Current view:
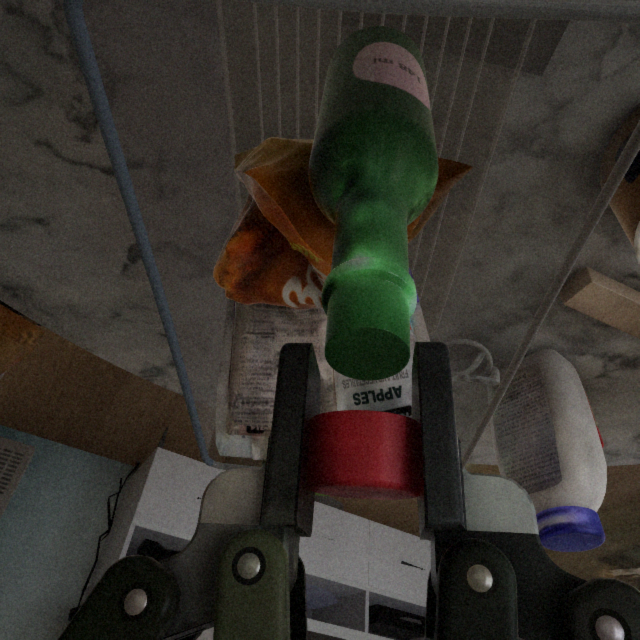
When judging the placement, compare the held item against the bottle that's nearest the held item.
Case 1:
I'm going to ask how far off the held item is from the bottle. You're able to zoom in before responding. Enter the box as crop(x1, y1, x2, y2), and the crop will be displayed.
crop(250, 220, 580, 550)
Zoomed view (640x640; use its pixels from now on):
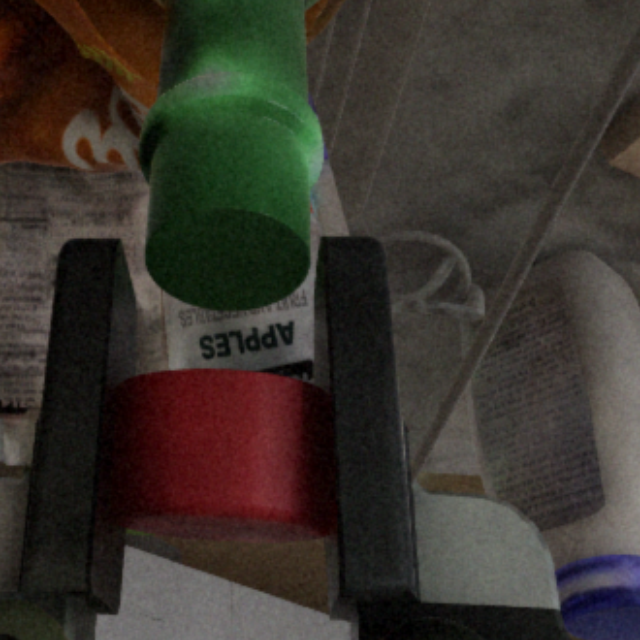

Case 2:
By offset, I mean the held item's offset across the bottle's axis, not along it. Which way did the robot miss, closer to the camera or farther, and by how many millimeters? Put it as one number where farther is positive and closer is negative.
-2.3 mm

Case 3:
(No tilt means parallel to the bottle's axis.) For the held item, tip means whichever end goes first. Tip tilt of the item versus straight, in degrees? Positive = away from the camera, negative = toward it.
-17°

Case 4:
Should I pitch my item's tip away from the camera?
Yes.

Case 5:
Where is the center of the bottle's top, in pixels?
(226, 263)

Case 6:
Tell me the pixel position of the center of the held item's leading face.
(221, 397)

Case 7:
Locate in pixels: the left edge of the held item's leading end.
(113, 391)

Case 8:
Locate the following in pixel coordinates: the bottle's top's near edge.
(228, 207)

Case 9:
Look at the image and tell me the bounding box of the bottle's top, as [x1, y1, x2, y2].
[144, 208, 310, 312]

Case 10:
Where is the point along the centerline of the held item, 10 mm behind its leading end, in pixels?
(218, 490)

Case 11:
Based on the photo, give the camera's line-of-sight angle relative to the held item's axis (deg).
76°

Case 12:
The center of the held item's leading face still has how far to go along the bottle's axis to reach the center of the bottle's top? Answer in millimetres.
20.8 mm

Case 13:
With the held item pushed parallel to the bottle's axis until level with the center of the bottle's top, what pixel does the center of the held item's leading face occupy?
(226, 252)

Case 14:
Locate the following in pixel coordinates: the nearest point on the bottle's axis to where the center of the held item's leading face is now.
(222, 407)
